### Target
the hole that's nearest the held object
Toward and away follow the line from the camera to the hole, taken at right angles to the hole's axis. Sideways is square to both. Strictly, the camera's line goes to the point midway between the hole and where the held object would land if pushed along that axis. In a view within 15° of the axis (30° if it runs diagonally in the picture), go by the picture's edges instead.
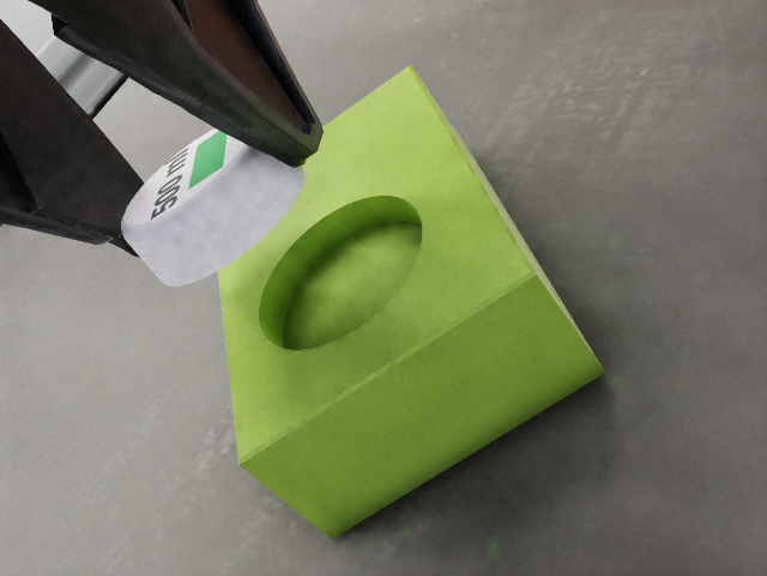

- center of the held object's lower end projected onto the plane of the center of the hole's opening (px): (282, 275)
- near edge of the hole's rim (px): (379, 310)
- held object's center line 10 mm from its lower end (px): (196, 180)
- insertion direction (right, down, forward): [0.53, 0.61, 0.58]
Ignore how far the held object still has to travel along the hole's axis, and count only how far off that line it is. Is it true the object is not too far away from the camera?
No
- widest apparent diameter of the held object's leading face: 182 px
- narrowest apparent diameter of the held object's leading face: 59 px
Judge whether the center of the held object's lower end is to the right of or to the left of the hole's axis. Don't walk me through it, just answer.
left
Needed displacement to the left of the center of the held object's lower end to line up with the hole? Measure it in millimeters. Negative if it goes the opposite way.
-8
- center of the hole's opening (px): (337, 269)
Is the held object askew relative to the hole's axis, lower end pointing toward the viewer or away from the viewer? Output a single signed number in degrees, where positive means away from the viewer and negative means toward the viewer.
-7.5
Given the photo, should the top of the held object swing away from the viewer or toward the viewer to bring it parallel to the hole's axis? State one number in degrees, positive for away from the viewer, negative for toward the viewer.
-7.5
